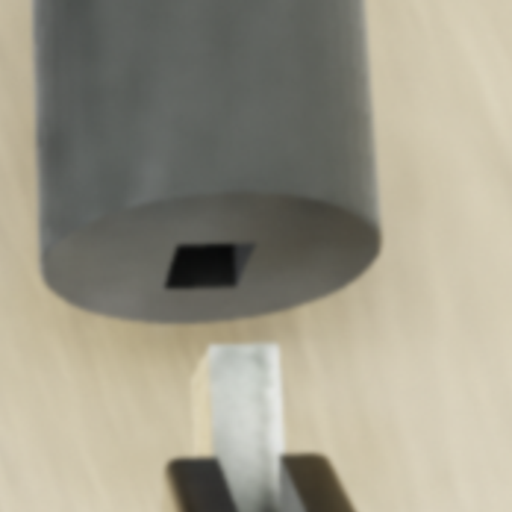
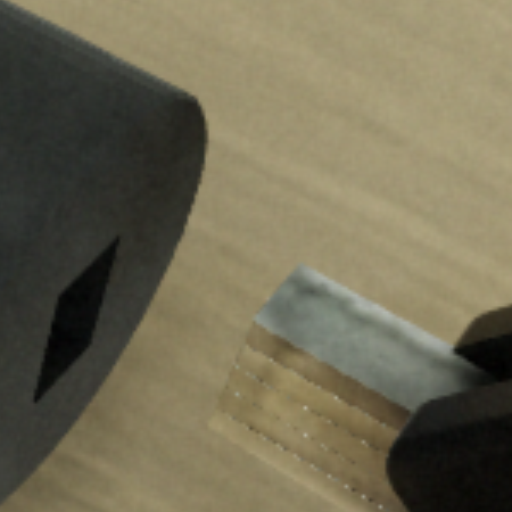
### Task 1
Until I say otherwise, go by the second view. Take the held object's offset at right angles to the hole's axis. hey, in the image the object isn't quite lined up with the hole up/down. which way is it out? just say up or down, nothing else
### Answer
up

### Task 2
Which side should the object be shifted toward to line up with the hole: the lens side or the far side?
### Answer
the far side

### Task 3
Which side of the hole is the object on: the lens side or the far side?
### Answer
the lens side
